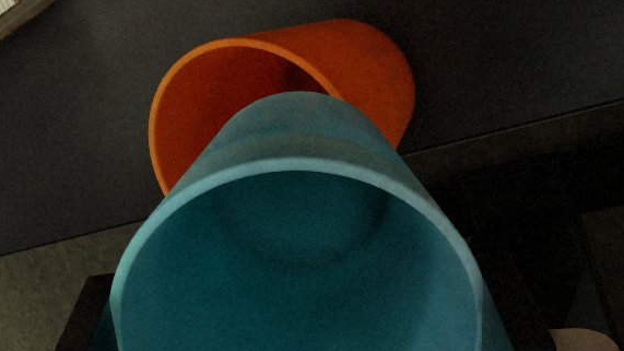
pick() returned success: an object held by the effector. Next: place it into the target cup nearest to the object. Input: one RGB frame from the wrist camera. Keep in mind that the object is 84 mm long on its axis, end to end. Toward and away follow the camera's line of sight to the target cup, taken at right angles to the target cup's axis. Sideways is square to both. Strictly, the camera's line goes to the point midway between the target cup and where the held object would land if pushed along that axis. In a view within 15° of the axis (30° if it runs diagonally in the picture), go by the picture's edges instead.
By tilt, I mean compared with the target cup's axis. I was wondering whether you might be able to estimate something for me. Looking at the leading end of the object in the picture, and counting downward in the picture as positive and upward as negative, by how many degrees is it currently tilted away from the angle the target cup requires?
-16°

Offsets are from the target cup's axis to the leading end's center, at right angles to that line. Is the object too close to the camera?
Yes.

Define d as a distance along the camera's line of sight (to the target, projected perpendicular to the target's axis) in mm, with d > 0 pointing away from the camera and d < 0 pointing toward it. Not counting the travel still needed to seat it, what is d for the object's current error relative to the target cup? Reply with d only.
-20

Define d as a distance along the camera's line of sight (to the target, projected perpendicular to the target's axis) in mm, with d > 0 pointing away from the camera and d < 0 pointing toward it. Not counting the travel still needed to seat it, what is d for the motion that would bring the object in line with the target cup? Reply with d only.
20

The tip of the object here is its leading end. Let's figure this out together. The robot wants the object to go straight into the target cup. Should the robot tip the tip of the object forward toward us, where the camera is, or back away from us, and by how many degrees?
Forward toward us, 19 degrees.

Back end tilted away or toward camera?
toward

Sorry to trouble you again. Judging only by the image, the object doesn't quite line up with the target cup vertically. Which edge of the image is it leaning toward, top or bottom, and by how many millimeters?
Bottom, 14 mm
